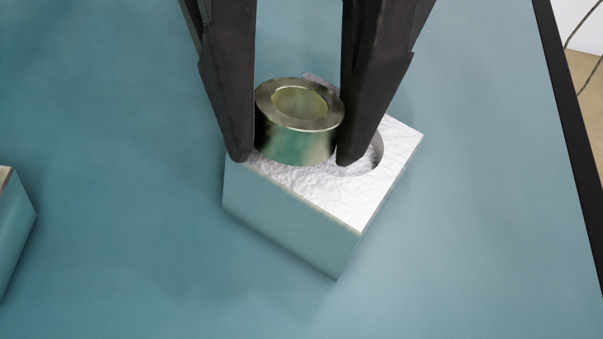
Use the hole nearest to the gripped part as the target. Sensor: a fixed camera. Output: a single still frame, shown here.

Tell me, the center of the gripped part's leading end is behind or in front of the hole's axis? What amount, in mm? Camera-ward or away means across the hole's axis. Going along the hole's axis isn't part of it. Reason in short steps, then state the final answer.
Bottom at [292, 137], hole at [340, 140]
Gap along the axis ≈ 5.7 mm
Pushed straight in, it lands at [289, 150]
Its miss has a component of 24.0 px toward the viewer
Scale that way ≈ 2.57 px/mm
Offset = 24.0 / 2.57 = 9.3 mm
Answer: 9.3 mm in front
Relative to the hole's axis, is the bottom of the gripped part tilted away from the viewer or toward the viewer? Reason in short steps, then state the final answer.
Bottom at [292, 137]
10 mm back along its center line: [298, 108]
If it were straight, that would be at [297, 113]
The difference has a component of 5.7 px away from the viewer
At about 2.72 px/mm, that's 5.7 / 2.72 = 2.1 mm
Its top leans asin(2.1 / 10) = 12° that way, so its bottom points toward the viewer
Answer: toward
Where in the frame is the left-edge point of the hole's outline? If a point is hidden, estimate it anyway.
[296, 127]
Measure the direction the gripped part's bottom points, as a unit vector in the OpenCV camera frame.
[-0.19, 0.74, 0.64]
